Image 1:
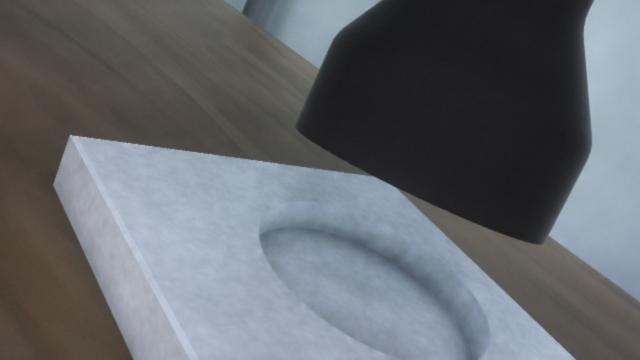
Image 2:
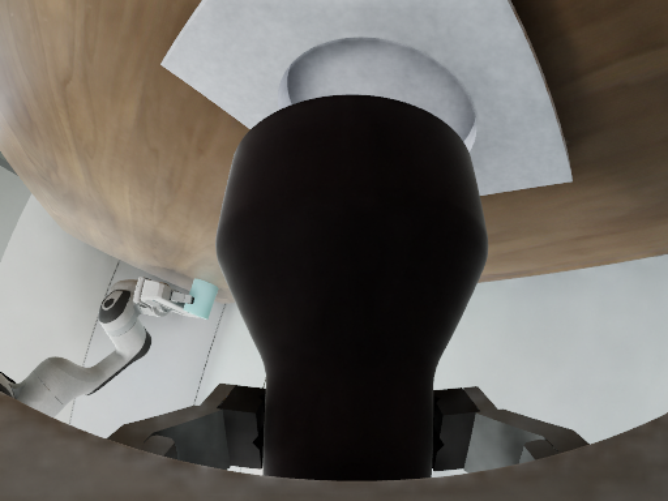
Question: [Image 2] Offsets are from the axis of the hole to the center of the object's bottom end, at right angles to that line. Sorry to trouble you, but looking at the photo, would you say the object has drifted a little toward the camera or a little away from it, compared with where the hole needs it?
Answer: toward
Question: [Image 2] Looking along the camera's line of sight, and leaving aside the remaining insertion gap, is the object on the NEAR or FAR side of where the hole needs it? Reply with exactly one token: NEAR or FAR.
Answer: NEAR
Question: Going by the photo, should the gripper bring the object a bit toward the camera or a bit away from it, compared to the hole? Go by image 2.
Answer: A bit away from the camera, 3.4 mm.
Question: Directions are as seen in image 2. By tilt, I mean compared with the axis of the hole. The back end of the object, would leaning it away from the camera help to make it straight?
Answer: Yes
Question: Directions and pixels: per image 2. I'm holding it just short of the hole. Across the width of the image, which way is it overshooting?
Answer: To the left.
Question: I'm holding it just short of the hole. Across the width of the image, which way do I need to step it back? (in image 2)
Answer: To the right.
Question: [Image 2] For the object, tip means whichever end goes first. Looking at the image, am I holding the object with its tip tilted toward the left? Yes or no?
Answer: Yes
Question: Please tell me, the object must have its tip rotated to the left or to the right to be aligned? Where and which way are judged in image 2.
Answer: To the right.
